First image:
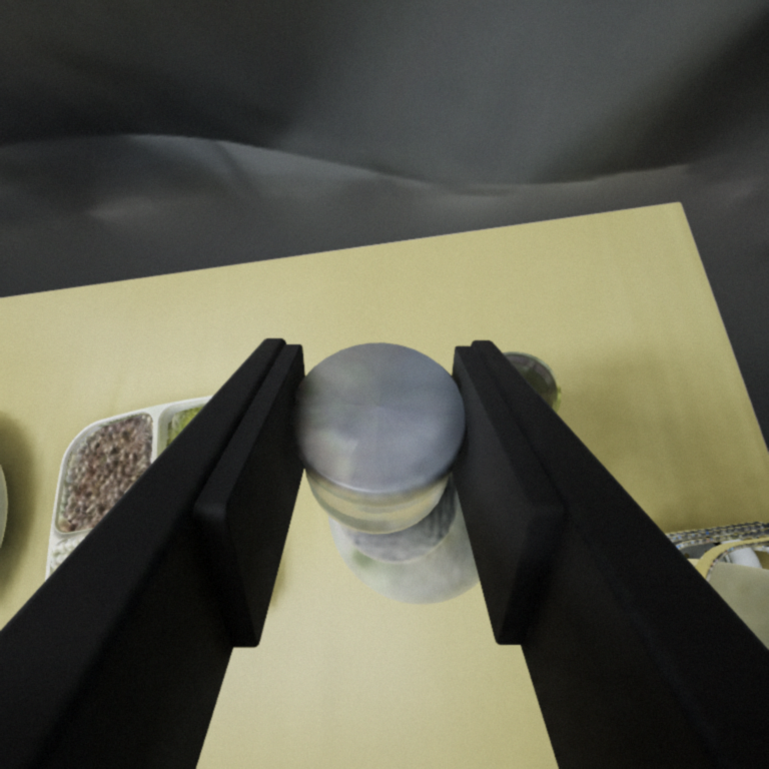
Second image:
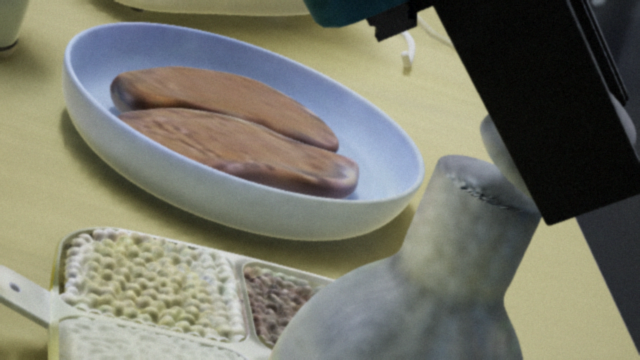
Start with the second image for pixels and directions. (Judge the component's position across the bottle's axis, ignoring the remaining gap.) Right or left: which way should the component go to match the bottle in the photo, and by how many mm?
Left, 5.3 mm

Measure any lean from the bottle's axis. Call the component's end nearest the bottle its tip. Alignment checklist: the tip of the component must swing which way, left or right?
right

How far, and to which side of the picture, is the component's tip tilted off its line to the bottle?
18° to the left

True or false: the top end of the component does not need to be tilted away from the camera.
False

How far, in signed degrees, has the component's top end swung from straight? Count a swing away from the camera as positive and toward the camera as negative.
-6°

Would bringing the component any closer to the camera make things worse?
No

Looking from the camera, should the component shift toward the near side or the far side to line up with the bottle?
Near side
